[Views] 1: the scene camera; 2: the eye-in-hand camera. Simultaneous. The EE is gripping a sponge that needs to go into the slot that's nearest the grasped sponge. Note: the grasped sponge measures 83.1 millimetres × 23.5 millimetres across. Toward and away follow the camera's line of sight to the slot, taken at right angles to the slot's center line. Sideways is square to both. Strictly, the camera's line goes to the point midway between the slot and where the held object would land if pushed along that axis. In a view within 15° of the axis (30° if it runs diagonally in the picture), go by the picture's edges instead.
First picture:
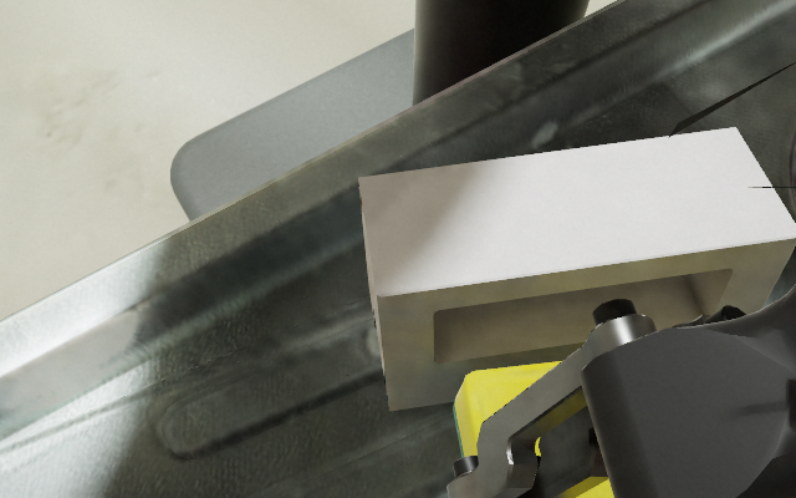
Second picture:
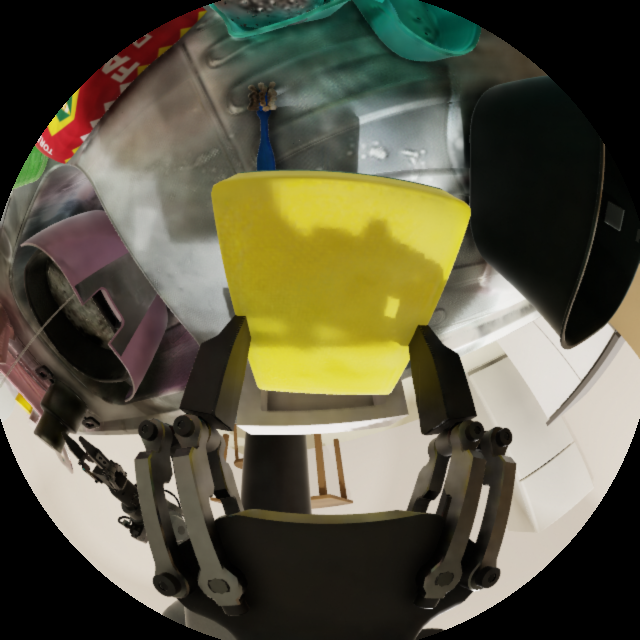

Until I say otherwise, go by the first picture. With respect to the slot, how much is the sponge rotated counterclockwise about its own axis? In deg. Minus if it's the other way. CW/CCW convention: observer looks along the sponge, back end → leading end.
-6.2

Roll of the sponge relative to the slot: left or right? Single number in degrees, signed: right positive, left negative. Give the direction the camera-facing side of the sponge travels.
6.2

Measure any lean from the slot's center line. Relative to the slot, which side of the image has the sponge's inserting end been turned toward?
Right

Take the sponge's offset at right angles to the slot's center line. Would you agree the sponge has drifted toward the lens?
No

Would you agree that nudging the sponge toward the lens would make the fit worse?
No

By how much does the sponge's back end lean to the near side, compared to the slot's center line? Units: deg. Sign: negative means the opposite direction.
-10.3

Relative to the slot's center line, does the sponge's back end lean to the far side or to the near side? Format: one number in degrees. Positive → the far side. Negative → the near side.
10.3
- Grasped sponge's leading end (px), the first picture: [596, 369]
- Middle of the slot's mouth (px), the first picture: [579, 317]
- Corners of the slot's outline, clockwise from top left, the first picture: [433, 311], [735, 267], [709, 323], [434, 364]
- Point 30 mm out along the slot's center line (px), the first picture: [610, 406]
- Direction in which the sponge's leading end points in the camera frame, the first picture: [-0.15, -0.86, 0.48]
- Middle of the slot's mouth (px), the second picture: [323, 390]
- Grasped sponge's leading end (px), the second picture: [325, 379]
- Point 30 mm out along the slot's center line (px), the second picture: [327, 374]
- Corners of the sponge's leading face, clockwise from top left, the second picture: [265, 360], [384, 365], [389, 395], [258, 390]
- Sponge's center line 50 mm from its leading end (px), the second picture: [331, 322]
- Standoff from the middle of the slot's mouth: 17 mm
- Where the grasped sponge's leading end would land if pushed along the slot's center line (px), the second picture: [323, 387]
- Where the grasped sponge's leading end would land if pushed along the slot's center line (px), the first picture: [579, 321]
